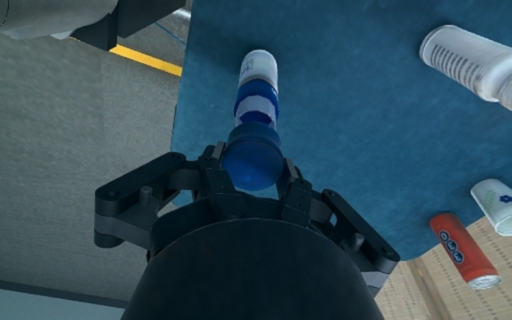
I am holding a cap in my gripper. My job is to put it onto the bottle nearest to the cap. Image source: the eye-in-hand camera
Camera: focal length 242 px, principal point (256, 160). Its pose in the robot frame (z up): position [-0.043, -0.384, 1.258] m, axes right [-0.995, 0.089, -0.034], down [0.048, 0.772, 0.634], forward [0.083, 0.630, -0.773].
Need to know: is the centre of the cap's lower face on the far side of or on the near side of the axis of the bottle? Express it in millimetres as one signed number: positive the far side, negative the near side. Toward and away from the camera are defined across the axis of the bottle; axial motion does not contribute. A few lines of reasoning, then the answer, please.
Leading end at (253, 146), bottle at (255, 128)
Gap along the axis ≈ 23.7 mm
Pushed straight on, it lands at (254, 131)
Its miss has a component of 2.8 px to the far side
Scale that way ≈ 0.91 px/mm
Offset = 2.8 / 0.91 = 3.1 mm
Answer: 3.1

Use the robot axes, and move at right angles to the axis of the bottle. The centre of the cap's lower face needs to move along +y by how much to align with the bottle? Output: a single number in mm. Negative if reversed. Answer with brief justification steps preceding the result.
Move right ≈ 0.1 mm, along [-0.99, 0.15, 0.00]
Move to the far side ≈ -3.1 mm, along [0.15, 0.99, 0.00]
y: 0.1 × 0.15 + -3.1 × 0.99 = -3.1 mm
Answer: -3.1

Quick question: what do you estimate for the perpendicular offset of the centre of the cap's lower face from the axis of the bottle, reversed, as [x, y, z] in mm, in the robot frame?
[-0.6, -3.1, 0.0]

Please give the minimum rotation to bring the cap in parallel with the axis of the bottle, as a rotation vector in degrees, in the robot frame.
[-6, 1, 0]

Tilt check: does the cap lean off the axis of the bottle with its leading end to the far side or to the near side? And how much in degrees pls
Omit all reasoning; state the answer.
6° to the far side

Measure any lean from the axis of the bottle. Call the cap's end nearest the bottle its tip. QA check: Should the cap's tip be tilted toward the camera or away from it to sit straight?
The tip should be tilted 6° toward the camera.

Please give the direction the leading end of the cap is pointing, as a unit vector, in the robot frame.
[0.02, 0.11, -0.99]

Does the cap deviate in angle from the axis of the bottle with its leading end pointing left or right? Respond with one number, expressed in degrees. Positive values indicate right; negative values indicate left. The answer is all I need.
0

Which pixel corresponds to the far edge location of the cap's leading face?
(252, 168)

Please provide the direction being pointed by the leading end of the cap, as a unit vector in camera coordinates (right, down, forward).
[0.03, -0.54, 0.84]

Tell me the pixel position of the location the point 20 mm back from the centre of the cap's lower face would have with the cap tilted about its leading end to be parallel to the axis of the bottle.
(252, 160)
